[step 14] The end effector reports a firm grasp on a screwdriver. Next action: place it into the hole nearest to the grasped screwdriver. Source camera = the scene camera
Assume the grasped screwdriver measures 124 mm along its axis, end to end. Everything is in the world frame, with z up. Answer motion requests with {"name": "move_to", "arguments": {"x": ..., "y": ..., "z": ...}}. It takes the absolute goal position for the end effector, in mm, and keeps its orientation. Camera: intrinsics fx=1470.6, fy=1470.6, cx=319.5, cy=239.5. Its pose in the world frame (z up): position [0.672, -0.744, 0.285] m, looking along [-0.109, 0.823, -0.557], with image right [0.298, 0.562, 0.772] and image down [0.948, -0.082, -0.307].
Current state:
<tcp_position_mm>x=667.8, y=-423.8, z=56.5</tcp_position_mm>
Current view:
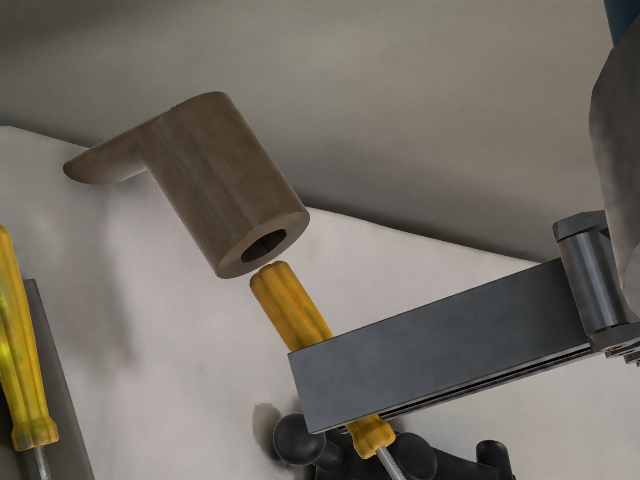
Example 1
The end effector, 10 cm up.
{"name": "move_to", "arguments": {"x": 667.8, "y": -423.8, "z": 156.5}}
